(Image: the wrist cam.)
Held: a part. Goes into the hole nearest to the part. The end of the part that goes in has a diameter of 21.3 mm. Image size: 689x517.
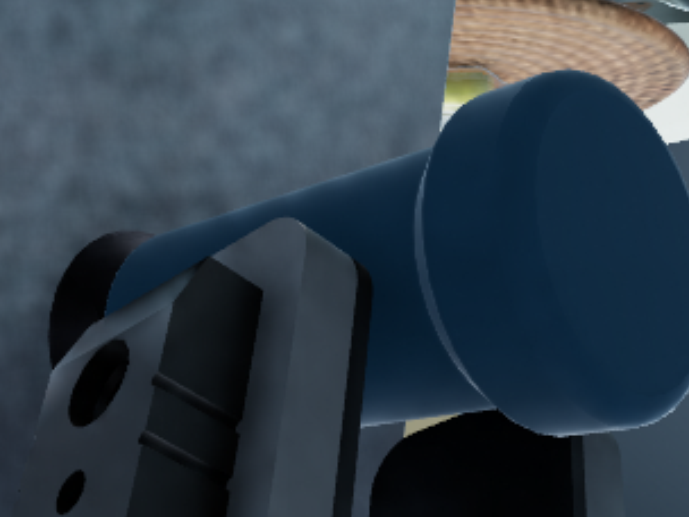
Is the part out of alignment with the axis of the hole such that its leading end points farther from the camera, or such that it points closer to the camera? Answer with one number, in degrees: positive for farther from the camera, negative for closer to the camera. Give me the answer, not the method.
+2

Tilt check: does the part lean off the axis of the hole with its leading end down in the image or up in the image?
Down
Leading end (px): [189, 338]
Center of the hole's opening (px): [140, 341]
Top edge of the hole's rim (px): [126, 229]
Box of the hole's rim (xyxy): [48, 230, 220, 456]
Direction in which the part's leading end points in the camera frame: [-0.69, 0.23, 0.68]
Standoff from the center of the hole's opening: 7.0 mm
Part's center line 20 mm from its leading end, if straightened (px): [345, 317]
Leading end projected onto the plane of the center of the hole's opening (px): [142, 345]
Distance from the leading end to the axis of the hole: 0.5 mm
